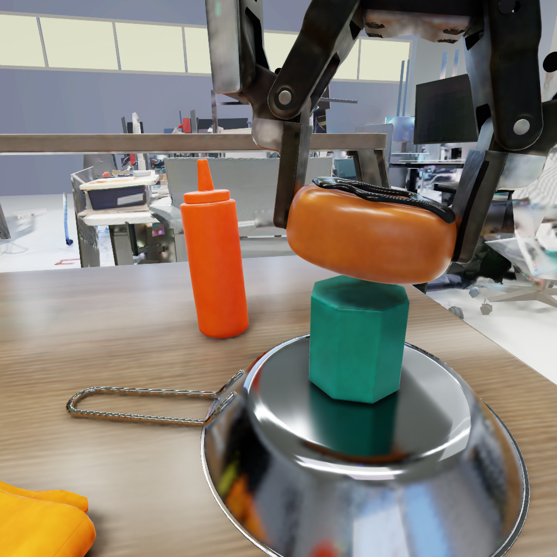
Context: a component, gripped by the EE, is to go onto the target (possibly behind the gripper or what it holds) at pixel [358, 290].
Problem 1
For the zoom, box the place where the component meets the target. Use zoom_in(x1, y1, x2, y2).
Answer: zoom_in(270, 140, 490, 360)
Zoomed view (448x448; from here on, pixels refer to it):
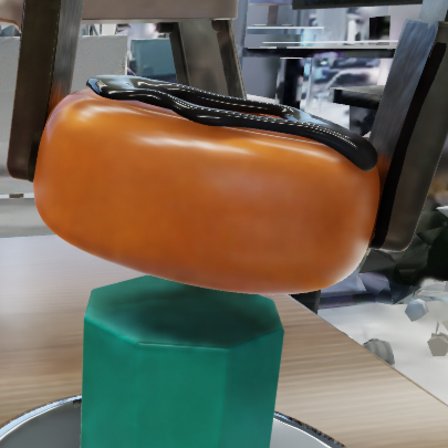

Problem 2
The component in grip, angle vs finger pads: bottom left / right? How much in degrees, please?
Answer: 0 deg

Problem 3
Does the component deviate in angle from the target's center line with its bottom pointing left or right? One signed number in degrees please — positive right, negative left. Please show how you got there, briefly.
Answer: Bottom at (186, 245)
20 mm back along its center line: (209, 142)
If it were straight, that would be at (193, 141)
The difference has a component of 15.8 px right
At about 5.59 px/mm, that's 15.8 / 5.59 = 2.8 mm
Its back end leans asin(2.8 / 20) = 8° that way, so its bottom points left
=> -8

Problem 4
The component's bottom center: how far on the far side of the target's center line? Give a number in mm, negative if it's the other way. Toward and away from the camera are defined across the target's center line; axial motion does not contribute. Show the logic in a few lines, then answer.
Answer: Bottom at (186, 245), target at (180, 306)
Gap along the axis ≈ 12.7 mm
Pushed straight on, it lands at (181, 306)
Its miss has a component of 0.4 px to the far side
Scale that way ≈ 1.84 px/mm
Offset = 0.4 / 1.84 = 0.2 mm
=> 0.2
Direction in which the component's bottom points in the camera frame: [-0.13, 0.92, 0.36]
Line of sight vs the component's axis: 74 deg
